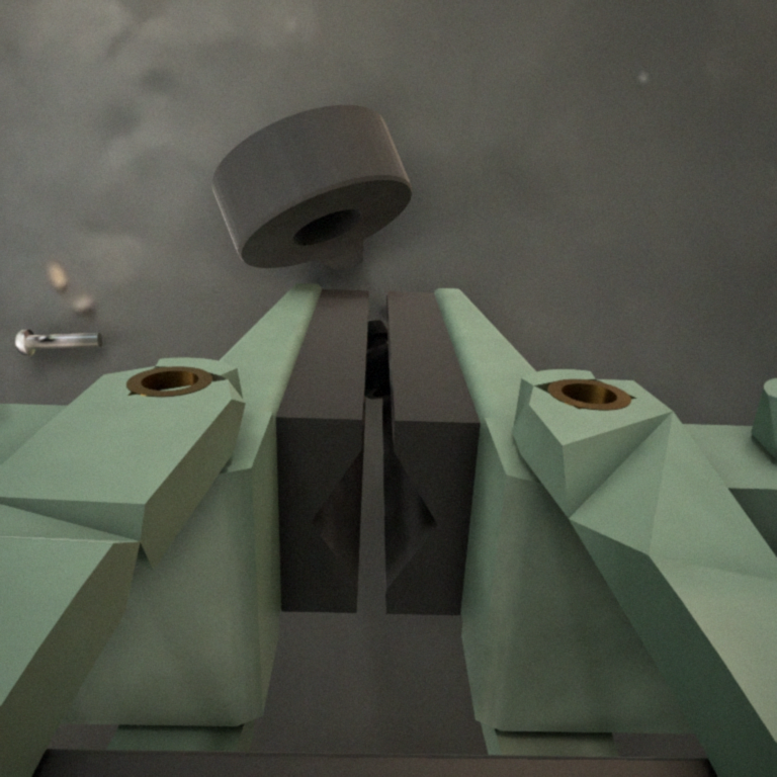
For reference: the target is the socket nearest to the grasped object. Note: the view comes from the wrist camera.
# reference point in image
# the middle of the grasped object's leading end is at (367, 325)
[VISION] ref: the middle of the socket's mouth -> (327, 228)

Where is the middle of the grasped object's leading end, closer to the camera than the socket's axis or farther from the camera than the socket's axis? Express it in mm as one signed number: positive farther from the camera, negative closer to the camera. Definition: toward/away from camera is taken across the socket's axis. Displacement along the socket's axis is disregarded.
1.6

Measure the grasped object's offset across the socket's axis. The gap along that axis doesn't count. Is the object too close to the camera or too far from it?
Too far

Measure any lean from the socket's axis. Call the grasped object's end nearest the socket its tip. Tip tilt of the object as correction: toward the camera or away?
As correction, the tip should be tilted 13.2° toward the camera.

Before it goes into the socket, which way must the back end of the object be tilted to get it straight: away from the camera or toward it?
The back end must be tilted 13.2° away from the camera.

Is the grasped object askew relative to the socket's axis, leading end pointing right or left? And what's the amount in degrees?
right, 3.0°

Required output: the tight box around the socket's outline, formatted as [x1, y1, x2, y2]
[292, 209, 362, 245]

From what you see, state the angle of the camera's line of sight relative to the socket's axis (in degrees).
71.6°

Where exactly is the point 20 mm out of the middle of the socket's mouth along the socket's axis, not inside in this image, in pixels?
(374, 342)

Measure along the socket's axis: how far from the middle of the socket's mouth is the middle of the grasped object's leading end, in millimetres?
16.7 mm

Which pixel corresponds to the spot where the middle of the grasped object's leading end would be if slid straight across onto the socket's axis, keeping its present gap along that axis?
(366, 324)

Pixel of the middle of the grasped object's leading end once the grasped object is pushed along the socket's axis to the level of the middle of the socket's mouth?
(329, 230)
